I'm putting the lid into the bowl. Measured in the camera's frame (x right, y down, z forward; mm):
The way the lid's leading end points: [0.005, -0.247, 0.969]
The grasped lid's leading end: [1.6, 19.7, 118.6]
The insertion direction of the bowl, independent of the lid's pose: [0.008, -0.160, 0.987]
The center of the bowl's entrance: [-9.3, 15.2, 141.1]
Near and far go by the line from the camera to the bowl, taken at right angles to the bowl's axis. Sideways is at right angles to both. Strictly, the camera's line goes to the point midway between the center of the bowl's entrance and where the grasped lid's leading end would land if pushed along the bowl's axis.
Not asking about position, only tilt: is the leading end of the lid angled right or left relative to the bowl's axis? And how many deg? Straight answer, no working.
1 degree left
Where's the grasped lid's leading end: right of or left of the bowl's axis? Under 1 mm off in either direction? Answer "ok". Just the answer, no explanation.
right
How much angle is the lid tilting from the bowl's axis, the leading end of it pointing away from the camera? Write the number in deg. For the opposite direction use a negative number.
-5
